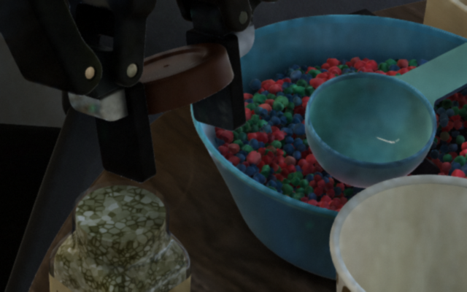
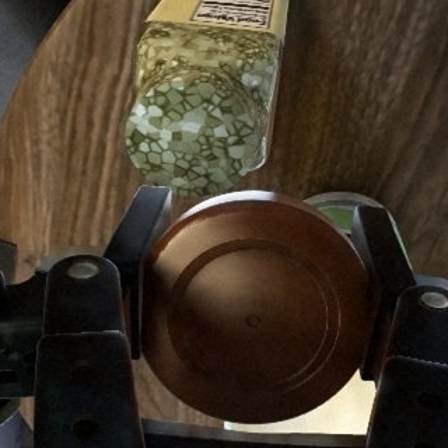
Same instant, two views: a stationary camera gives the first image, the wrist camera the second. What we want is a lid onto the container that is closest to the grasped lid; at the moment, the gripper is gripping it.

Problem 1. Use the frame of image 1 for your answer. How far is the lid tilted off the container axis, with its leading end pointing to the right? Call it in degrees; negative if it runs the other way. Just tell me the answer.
18

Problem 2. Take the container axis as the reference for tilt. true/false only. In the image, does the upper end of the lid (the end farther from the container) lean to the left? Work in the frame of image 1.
true

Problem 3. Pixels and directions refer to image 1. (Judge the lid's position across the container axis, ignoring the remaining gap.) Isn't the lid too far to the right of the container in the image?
Yes

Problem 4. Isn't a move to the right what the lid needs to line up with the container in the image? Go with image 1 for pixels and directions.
No

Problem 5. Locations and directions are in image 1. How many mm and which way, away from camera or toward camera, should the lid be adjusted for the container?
11 mm toward the camera.

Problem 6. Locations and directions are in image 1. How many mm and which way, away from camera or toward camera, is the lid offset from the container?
11 mm away from the camera.

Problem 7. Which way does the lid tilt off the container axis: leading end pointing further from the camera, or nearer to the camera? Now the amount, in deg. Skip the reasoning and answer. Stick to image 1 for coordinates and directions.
Nearer, 19 degrees

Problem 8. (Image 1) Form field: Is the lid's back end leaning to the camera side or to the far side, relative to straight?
The back end leans 19° to the far side.
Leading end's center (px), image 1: [175, 93]
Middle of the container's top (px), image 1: [120, 210]
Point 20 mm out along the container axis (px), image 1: [120, 167]
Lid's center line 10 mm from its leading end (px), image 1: [167, 67]
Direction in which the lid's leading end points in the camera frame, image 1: [0.28, 0.91, 0.29]
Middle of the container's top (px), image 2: [188, 145]
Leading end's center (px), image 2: [255, 301]
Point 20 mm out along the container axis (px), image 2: [173, 190]
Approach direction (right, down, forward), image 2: [0.02, -0.58, 0.81]
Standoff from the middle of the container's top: 45 mm
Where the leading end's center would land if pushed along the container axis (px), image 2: [268, 175]
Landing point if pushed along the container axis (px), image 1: [172, 193]

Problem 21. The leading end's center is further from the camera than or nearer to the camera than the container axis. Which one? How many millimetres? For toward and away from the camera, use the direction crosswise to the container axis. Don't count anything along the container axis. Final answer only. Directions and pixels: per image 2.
Further, 4 mm

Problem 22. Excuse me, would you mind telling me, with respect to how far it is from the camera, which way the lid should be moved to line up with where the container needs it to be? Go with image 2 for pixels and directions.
Nearer the camera
